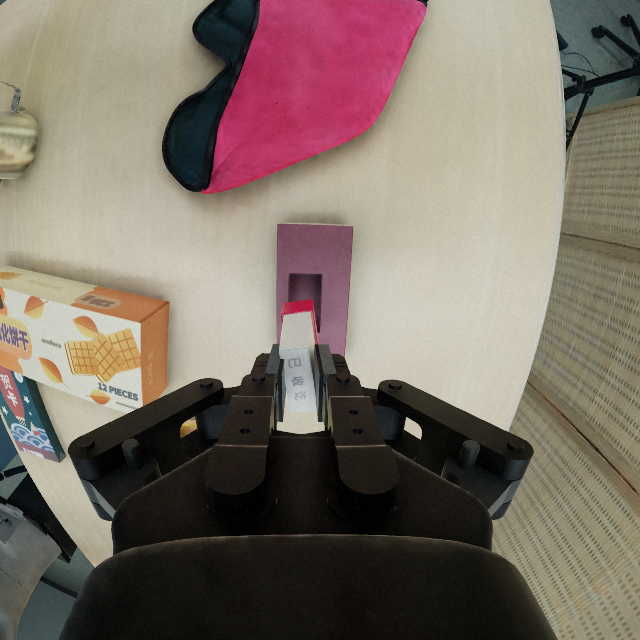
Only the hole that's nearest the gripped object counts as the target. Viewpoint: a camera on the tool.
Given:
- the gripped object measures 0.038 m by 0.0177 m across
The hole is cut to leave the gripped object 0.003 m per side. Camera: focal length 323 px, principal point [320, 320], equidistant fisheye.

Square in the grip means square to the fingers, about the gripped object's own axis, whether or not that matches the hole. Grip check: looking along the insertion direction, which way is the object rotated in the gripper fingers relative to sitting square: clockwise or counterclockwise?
Counterclockwise
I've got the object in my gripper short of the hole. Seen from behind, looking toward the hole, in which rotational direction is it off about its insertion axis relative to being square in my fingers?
Counter-clockwise
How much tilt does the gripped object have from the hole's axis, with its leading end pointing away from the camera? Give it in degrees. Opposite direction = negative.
1
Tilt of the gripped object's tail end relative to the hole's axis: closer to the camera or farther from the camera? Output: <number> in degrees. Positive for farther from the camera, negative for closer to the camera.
-1
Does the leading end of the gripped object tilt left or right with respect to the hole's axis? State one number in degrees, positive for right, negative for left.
0
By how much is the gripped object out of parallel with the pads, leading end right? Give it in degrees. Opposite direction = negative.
2
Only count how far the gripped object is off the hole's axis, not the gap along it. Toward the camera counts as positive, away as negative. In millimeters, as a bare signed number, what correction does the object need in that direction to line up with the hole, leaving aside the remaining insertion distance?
7
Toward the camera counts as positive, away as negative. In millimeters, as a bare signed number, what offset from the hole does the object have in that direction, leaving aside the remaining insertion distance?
-7
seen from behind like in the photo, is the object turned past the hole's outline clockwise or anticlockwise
anticlockwise
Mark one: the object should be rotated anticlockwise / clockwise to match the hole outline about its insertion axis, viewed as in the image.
clockwise
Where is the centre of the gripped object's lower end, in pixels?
[302, 330]
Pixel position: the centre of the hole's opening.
[304, 303]
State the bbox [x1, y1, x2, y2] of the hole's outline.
[287, 273, 322, 333]
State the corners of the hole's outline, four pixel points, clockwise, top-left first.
[288, 273], [322, 274], [320, 333], [287, 332]
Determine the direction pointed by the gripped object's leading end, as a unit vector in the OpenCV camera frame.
[-0.03, -0.32, 0.95]
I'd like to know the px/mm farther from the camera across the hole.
1.3
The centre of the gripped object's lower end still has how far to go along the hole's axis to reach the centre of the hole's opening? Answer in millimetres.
Unclear at this size: about 18 to 42 mm. A closer look would help.
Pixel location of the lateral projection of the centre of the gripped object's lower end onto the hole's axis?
[303, 319]
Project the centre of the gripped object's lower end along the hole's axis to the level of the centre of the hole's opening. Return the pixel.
[303, 313]
